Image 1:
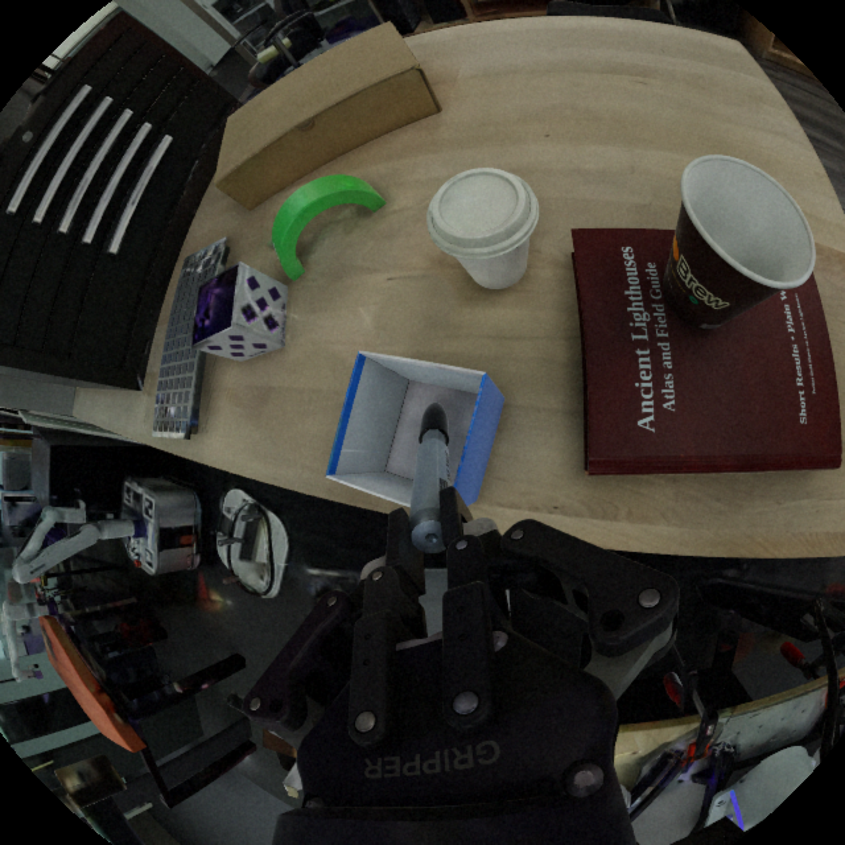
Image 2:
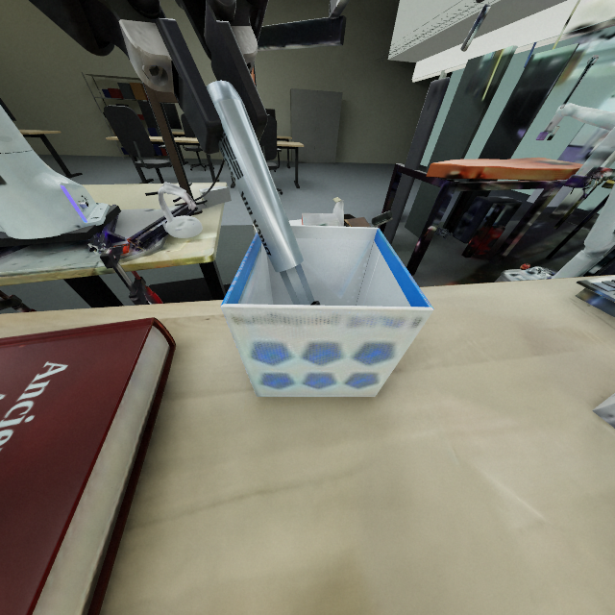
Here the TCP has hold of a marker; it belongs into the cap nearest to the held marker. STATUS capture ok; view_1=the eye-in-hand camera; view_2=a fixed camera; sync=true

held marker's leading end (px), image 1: (433, 439)
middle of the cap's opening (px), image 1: (433, 440)
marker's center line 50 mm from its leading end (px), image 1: (433, 469)
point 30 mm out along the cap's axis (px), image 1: (432, 464)
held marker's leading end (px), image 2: (304, 303)
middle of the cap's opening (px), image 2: (305, 306)
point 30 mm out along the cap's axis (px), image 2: (290, 268)
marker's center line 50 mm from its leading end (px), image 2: (276, 235)
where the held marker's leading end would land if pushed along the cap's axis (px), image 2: (305, 307)
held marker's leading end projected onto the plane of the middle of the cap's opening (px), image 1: (433, 437)
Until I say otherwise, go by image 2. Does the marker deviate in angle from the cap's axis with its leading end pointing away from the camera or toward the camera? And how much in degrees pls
away, 11 degrees
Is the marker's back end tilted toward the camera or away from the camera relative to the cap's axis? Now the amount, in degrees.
toward, 11 degrees
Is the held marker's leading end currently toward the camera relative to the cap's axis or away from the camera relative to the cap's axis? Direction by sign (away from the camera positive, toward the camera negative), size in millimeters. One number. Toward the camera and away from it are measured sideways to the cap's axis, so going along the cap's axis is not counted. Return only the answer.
-2.7
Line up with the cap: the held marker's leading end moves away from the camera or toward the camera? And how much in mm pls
away, 2.7 mm
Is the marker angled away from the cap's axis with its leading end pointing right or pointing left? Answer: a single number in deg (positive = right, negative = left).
1
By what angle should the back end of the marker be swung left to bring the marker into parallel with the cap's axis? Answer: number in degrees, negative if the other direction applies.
-1
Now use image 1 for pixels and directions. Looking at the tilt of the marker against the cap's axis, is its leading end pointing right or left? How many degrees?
left, 1 degree
